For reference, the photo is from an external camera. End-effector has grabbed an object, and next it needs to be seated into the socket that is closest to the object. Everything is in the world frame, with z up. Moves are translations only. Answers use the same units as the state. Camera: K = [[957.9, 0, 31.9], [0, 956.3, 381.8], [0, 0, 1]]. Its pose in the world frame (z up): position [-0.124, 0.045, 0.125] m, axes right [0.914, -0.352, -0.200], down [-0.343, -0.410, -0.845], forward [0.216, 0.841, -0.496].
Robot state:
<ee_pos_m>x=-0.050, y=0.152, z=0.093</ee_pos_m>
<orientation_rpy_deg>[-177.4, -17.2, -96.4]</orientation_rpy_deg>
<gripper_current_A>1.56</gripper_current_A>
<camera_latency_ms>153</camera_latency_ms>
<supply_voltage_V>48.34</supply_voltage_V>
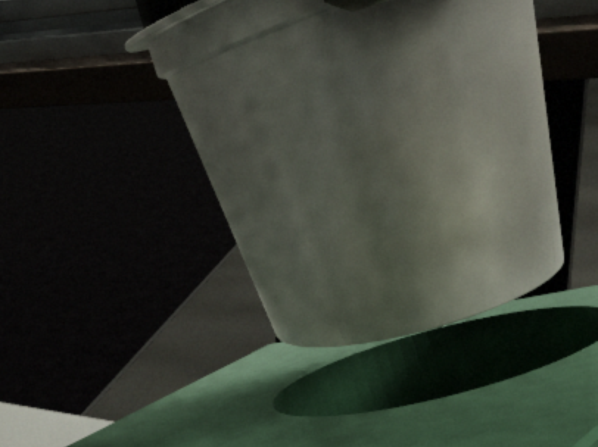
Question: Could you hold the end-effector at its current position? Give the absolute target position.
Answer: x=-0.050, y=0.152, z=0.093
